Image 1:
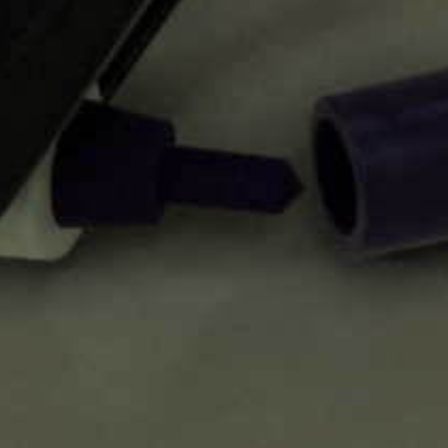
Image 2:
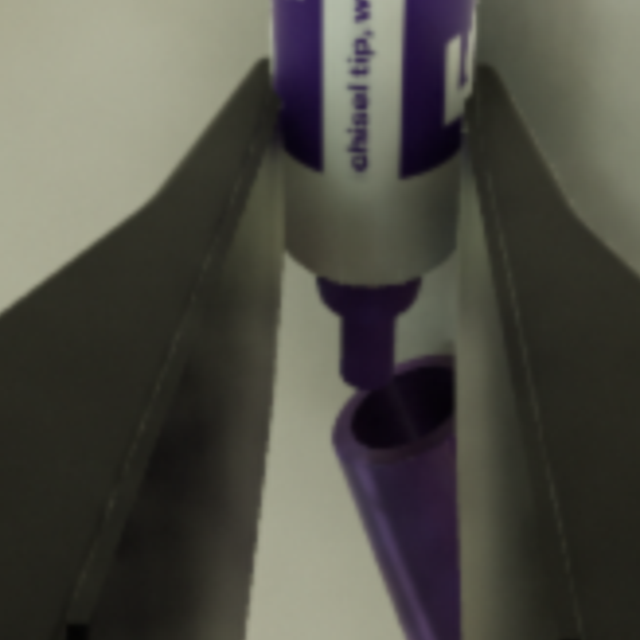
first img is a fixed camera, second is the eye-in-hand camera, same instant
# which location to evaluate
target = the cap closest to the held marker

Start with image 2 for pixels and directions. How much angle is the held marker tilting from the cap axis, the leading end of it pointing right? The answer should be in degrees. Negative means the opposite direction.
-19
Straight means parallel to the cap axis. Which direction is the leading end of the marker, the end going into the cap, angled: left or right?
left
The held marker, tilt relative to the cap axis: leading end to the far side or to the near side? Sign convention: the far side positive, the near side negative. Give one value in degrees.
18
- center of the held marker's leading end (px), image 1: (305, 189)
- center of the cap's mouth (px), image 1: (334, 177)
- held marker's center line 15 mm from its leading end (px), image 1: (125, 168)
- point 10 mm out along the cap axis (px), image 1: (225, 200)
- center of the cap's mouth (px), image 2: (407, 406)
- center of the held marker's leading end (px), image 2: (367, 386)
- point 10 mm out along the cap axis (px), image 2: (366, 316)
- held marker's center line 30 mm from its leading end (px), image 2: (371, 120)
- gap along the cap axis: 4 mm
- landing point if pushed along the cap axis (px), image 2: (381, 418)
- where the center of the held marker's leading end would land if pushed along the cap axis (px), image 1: (343, 181)
